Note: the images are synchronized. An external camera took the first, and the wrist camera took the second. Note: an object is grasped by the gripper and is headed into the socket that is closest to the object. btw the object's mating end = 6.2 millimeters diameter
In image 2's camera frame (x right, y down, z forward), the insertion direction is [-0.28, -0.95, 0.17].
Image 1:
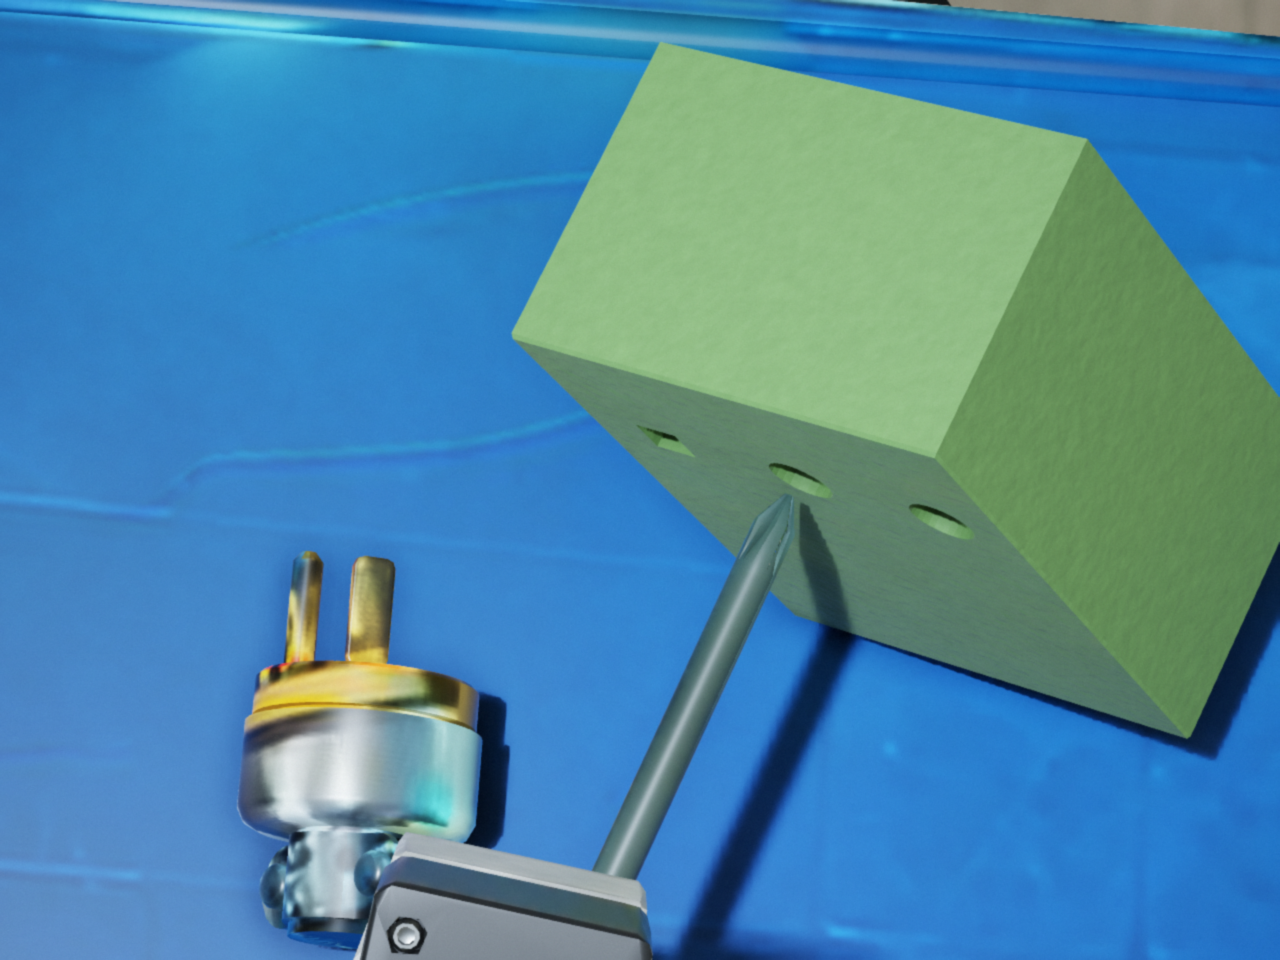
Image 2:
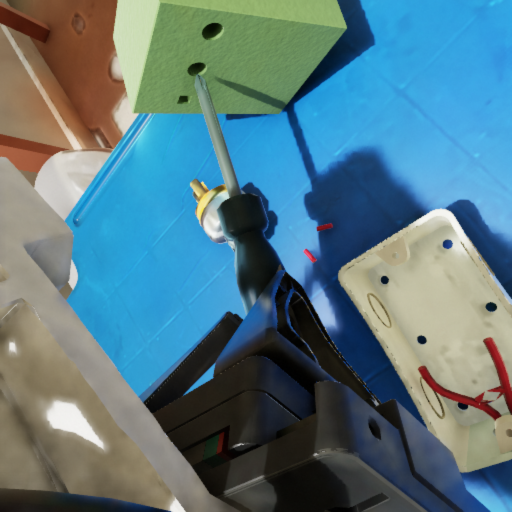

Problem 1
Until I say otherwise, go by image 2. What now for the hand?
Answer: It's lined up and straight, so guide it straight in.
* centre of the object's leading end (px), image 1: [789, 495]
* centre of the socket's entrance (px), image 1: [800, 480]
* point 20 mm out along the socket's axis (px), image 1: [740, 605]
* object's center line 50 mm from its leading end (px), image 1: [642, 814]
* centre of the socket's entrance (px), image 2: [197, 69]
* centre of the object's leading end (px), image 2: [197, 74]
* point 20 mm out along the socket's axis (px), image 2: [207, 104]
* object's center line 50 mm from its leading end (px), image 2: [226, 165]
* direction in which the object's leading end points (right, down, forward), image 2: [-0.30, -0.94, 0.18]
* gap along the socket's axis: 2.7 mm
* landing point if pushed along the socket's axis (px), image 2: [196, 70]
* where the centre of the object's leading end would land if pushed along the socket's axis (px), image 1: [797, 478]
